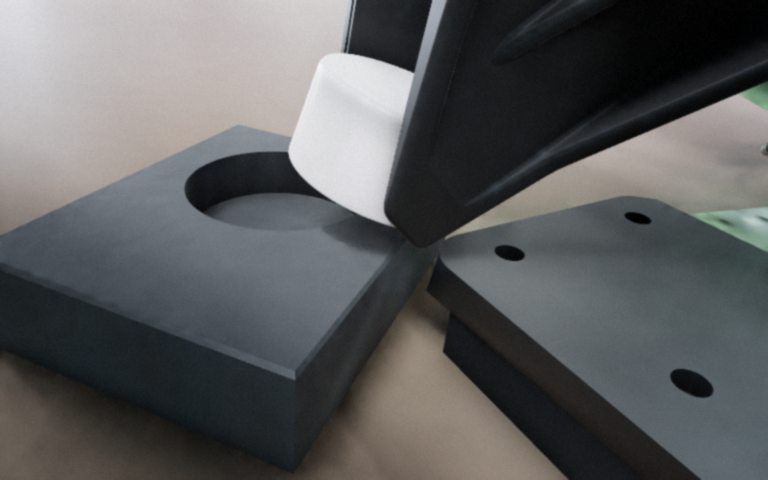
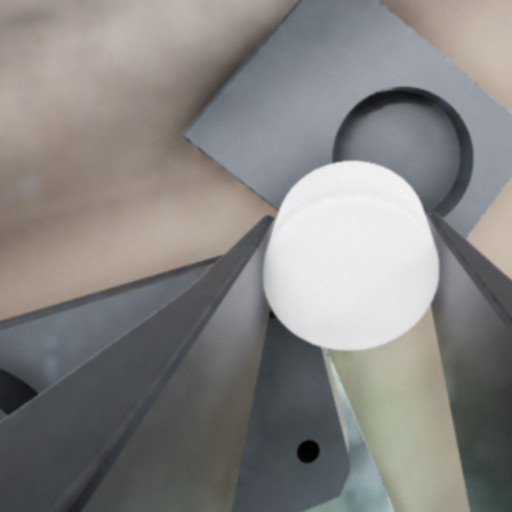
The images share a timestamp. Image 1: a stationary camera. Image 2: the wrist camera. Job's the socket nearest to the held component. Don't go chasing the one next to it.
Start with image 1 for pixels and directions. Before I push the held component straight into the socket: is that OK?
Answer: Not yet. Tilt the held component's tail end 16 degrees left, pivoting on its leading end. Move the held component 21 mm left and 11 mm to the far side. Then push it straight in.
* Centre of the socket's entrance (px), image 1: (280, 185)
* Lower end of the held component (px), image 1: (378, 180)
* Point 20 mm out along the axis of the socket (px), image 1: (280, 100)
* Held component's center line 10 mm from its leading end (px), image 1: (396, 138)
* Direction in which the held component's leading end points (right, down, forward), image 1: [-0.37, 0.82, 0.45]
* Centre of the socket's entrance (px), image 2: (404, 158)
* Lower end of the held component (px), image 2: (351, 230)
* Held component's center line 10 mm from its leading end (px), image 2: (352, 252)
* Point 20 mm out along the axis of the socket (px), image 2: (420, 164)
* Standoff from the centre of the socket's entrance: 8 mm
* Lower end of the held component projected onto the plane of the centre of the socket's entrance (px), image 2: (349, 223)
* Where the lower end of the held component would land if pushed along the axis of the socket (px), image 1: (375, 213)
